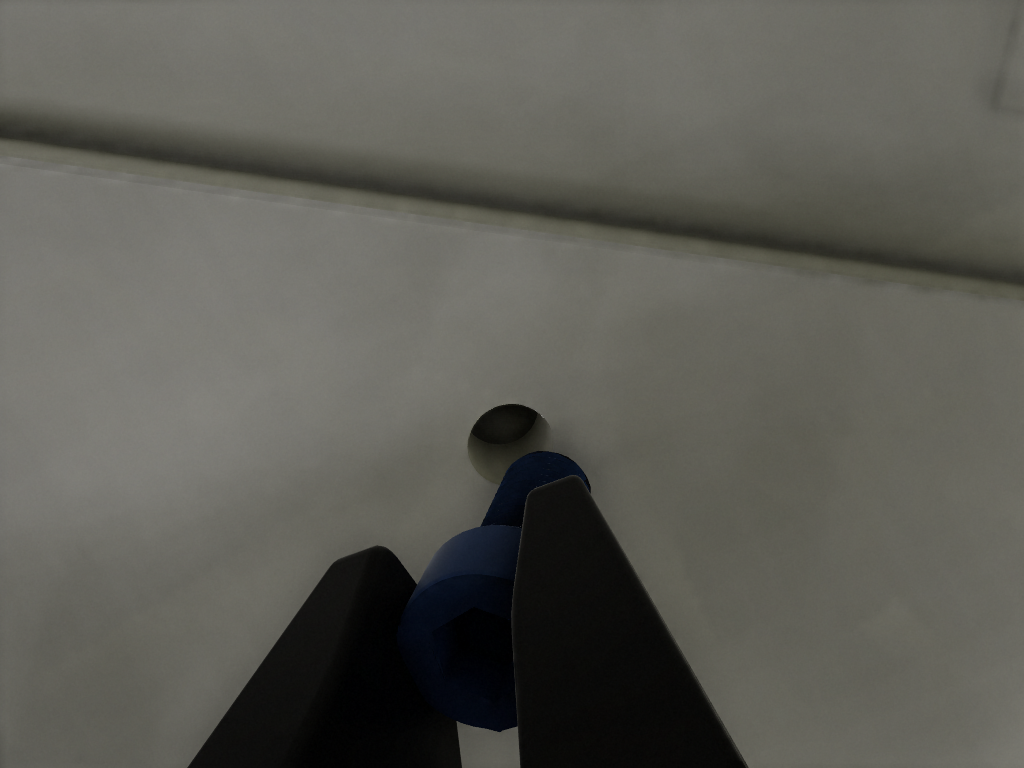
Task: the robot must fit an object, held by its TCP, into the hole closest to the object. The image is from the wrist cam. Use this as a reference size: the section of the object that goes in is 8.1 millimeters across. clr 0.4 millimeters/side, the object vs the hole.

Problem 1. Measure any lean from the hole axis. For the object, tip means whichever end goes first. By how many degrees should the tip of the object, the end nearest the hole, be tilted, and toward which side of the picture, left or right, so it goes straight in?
16° to the left
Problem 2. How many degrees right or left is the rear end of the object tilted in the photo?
16° left.
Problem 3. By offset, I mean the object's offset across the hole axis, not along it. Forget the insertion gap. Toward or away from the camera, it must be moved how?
Away from the camera
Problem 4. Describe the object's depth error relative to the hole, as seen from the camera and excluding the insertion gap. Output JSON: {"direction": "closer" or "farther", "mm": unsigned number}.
{"direction": "closer", "mm": 1.2}
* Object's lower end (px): (546, 489)
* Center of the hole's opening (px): (510, 445)
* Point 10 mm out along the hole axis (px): (520, 478)
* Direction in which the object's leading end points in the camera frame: [0.18, -0.33, 0.93]
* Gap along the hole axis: 17.9 mm
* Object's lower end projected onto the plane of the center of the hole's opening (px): (526, 429)
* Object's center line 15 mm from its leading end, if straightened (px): (570, 557)
